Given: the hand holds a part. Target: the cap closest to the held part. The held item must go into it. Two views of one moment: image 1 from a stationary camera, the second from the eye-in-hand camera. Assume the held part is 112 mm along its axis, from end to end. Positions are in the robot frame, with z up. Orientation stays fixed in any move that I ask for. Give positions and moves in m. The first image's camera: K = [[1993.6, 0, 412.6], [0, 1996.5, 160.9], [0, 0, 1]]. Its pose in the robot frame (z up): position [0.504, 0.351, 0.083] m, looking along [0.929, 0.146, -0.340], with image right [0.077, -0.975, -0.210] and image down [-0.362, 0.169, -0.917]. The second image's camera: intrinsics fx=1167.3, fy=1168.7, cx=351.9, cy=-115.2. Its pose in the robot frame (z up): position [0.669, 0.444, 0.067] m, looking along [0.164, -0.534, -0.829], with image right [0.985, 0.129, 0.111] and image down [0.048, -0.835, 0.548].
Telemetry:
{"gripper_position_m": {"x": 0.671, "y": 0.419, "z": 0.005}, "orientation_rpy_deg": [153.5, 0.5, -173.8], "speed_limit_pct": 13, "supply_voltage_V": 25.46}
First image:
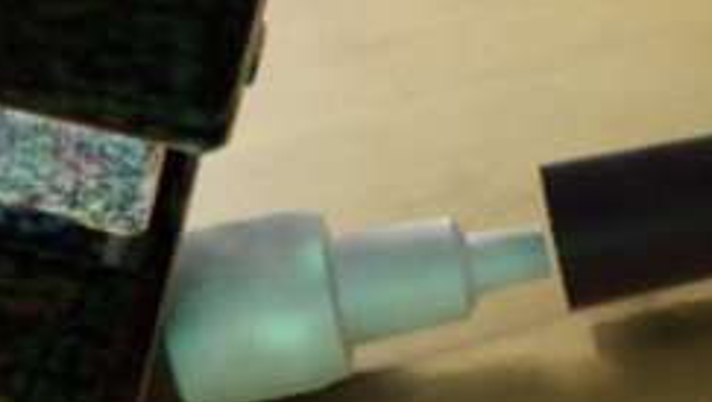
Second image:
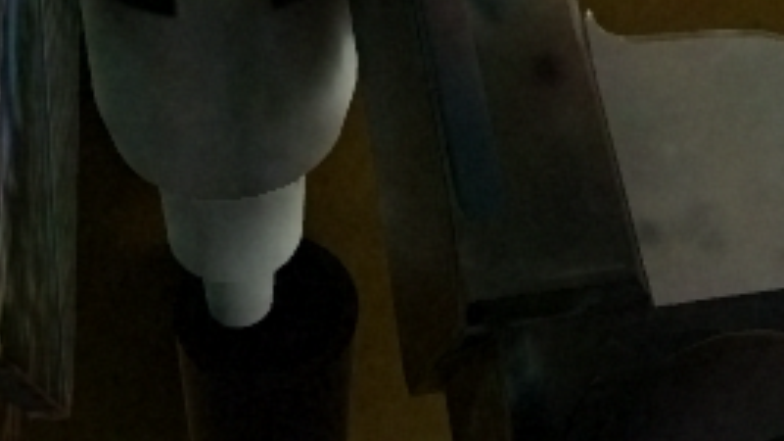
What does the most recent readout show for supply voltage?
25.46 V
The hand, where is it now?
{"x": 0.671, "y": 0.419, "z": 0.005}
